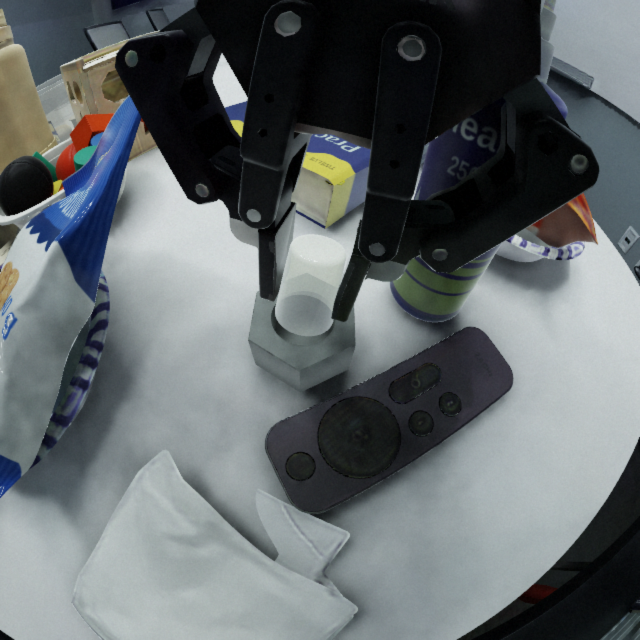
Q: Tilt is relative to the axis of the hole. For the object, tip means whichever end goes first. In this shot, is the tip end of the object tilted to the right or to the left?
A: It's tilted to the left.
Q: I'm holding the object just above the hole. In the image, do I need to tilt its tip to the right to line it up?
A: Yes
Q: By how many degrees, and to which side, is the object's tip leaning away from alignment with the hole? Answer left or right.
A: 9 degrees, left
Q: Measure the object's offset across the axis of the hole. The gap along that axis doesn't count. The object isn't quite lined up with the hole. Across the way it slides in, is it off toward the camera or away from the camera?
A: toward
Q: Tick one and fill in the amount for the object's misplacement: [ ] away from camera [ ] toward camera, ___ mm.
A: Toward camera, 2.9 mm
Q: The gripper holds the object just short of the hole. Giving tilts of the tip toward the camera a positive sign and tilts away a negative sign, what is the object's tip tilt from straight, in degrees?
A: +12°
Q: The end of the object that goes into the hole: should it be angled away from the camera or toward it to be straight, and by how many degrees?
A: Away from the camera, 12°
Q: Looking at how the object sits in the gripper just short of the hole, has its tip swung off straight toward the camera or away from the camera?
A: Its tip has swung 12° toward the camera.
